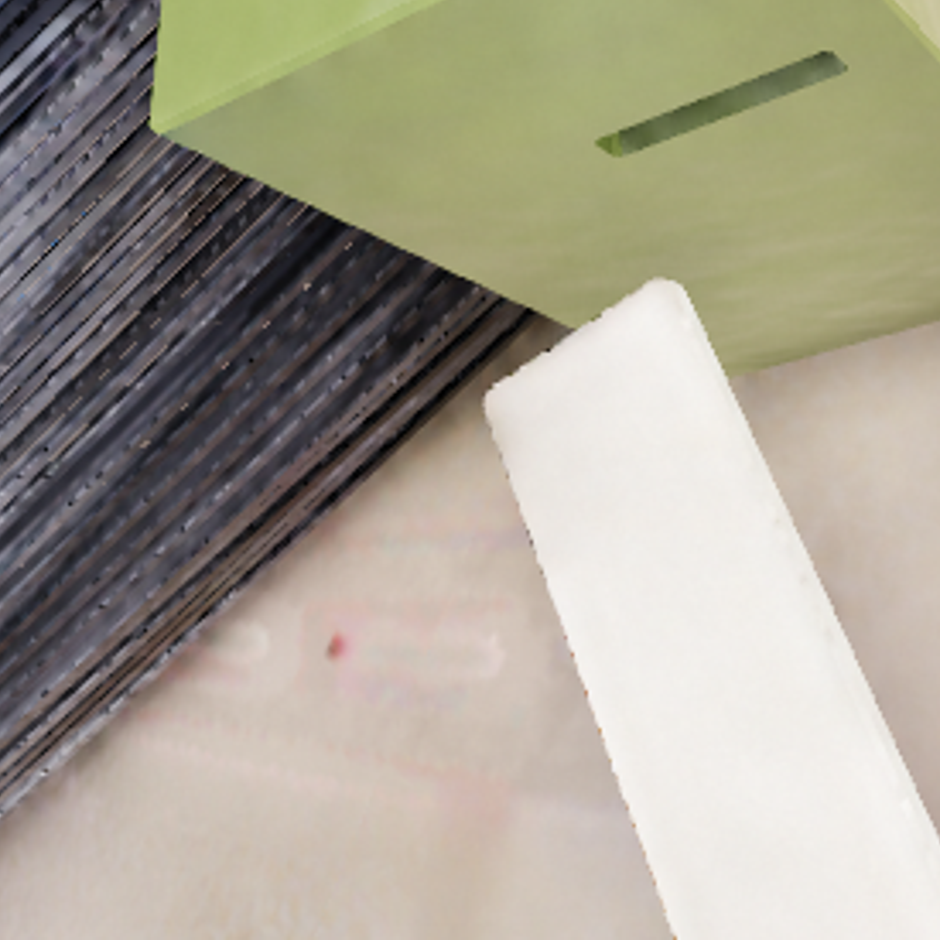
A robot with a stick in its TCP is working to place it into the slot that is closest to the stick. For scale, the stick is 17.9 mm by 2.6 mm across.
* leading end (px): (576, 337)
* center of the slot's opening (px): (716, 107)
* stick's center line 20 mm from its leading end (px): (681, 593)
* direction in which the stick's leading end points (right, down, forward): [-0.36, -0.80, 0.47]
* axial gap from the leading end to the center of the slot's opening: 11 mm
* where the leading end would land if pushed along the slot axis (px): (568, 203)
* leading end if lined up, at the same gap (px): (733, 252)
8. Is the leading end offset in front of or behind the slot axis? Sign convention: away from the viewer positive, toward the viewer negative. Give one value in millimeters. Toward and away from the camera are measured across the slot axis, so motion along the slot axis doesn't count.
13
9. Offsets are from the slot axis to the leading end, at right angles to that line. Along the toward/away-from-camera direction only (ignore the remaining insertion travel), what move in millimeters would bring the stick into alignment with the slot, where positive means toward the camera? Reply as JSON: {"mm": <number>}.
{"mm": 13}
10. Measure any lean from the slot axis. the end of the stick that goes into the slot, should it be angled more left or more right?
right
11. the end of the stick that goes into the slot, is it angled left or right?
left
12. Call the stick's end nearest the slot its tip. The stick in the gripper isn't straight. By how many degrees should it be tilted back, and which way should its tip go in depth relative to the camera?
2°, tip toward the camera
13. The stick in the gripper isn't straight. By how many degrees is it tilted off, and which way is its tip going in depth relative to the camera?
2°, tip away from the camera
